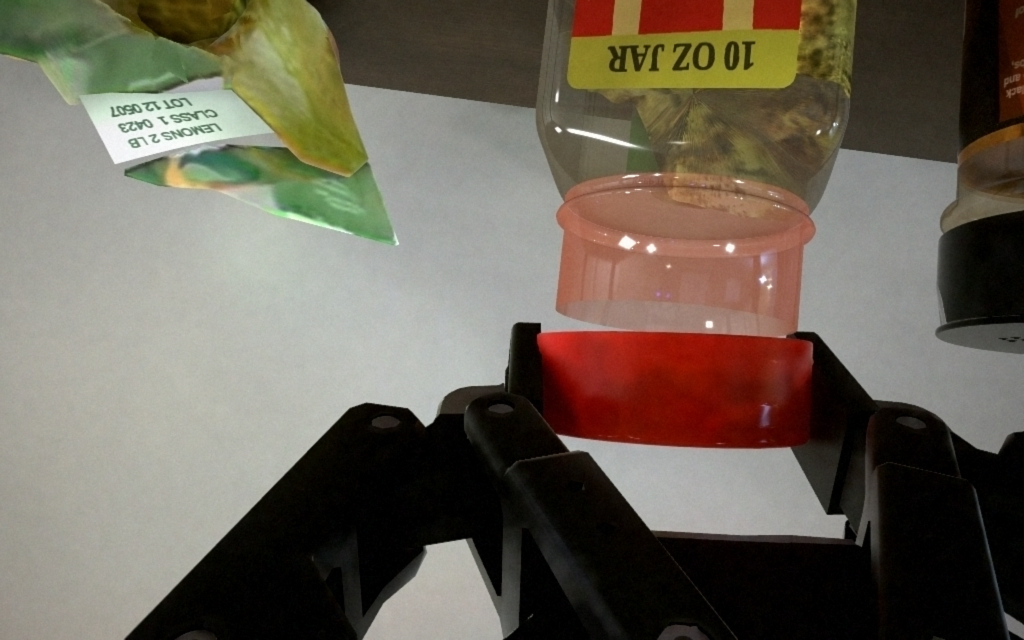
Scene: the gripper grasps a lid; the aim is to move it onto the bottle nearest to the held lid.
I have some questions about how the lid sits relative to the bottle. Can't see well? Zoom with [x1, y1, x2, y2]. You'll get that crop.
[470, 70, 930, 530]
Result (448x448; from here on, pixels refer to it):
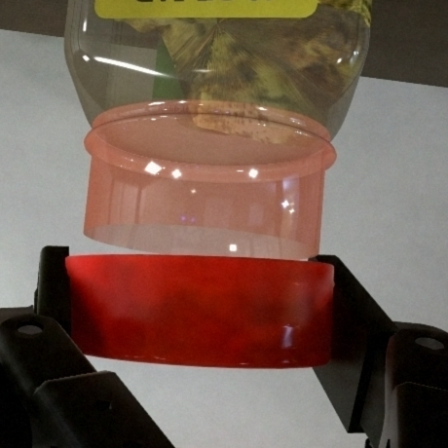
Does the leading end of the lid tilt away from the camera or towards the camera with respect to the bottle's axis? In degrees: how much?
4.1 deg towards
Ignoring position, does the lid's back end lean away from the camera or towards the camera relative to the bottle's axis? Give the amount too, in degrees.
4.1 deg away
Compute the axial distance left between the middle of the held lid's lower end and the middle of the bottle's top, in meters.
0.0219
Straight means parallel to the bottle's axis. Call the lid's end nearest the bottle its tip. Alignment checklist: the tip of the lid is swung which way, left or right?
left
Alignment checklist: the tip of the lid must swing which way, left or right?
right
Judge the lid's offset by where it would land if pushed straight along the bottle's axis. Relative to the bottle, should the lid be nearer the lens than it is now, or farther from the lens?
Nearer
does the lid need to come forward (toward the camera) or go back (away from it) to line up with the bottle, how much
forward, 2.8 mm
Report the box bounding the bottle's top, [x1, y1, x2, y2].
[83, 121, 336, 185]
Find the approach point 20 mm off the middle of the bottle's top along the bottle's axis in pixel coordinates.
(196, 251)
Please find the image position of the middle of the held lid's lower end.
(194, 261)
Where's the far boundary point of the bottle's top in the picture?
(202, 184)
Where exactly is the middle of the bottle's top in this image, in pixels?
(204, 158)
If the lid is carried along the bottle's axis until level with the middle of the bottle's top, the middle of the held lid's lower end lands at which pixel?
(203, 161)
